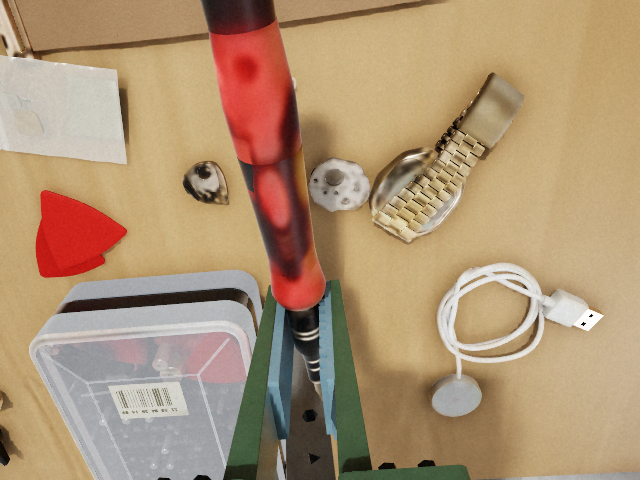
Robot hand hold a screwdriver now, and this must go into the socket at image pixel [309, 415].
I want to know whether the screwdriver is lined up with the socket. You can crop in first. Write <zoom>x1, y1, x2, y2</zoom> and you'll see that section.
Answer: <zoom>280, 340, 380, 440</zoom>
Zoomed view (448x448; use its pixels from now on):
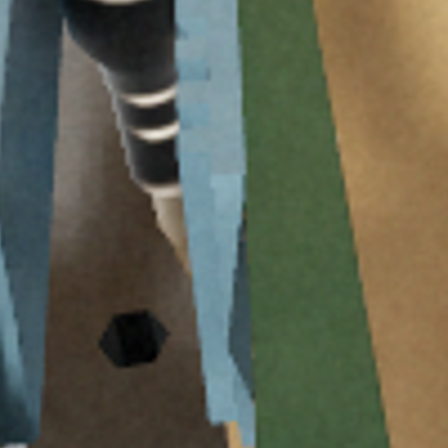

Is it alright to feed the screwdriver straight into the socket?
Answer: Not yet. Swing the screwdriver's rear end 11° away from the camera, pivoting on its leading end. Move the screwdriver 7 mm left and 3 mm toward the camera. Then push it straight in.

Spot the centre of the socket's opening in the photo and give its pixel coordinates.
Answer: (133, 338)

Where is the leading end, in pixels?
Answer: (193, 275)

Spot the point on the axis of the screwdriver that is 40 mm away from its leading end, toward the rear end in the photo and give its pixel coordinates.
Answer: (137, 9)

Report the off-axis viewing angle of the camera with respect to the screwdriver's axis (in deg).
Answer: 31°

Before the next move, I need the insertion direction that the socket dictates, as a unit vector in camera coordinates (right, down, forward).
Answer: [0.14, 0.86, 0.49]

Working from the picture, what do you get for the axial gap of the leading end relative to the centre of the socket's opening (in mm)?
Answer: 3 mm

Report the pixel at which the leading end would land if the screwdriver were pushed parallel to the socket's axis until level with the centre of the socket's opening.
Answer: (197, 295)
